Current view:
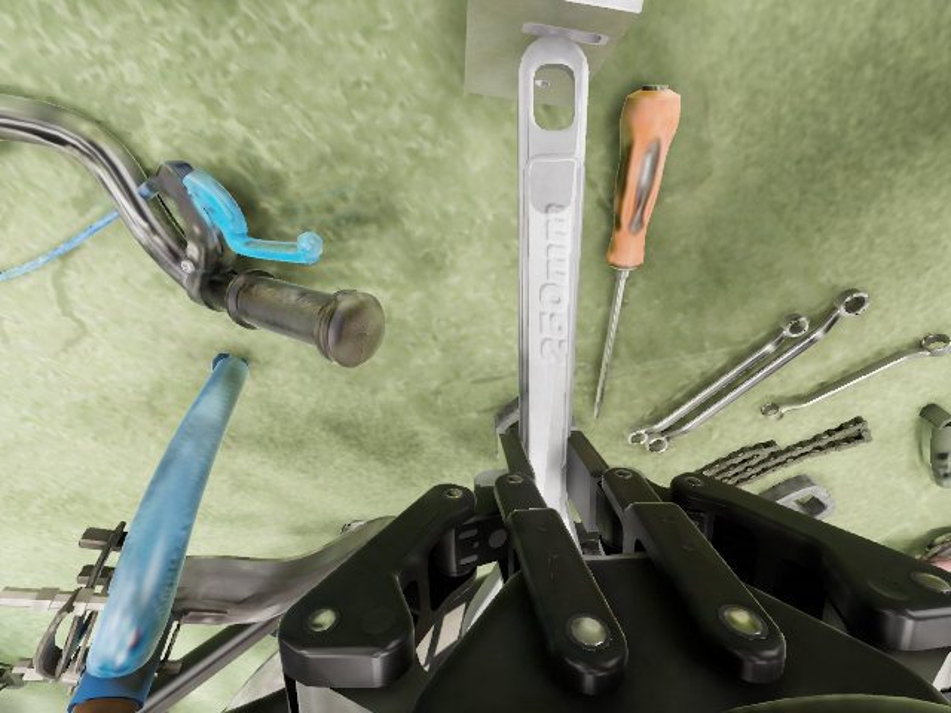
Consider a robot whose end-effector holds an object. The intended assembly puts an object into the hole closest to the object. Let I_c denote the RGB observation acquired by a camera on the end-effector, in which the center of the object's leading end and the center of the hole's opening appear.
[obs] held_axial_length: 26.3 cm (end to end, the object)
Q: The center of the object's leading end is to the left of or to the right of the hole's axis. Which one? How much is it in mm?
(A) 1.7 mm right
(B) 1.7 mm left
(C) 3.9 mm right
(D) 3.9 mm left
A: D
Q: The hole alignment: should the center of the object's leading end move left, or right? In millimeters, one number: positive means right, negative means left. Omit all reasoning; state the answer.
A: 3.9
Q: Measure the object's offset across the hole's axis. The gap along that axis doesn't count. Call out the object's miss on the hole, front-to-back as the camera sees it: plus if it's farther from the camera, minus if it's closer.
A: -6.4 mm
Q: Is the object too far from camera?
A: No
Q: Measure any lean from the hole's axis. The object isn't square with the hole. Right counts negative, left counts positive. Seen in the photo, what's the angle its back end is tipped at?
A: -7°
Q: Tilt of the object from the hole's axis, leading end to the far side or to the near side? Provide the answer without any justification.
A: far side
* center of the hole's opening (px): (565, 34)
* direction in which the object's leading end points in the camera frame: [0.00, -0.99, -0.14]
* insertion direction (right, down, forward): [0.12, -0.97, -0.21]
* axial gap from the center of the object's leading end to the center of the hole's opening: 4.2 mm
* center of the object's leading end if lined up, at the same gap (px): (563, 47)
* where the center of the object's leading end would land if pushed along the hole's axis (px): (555, 23)
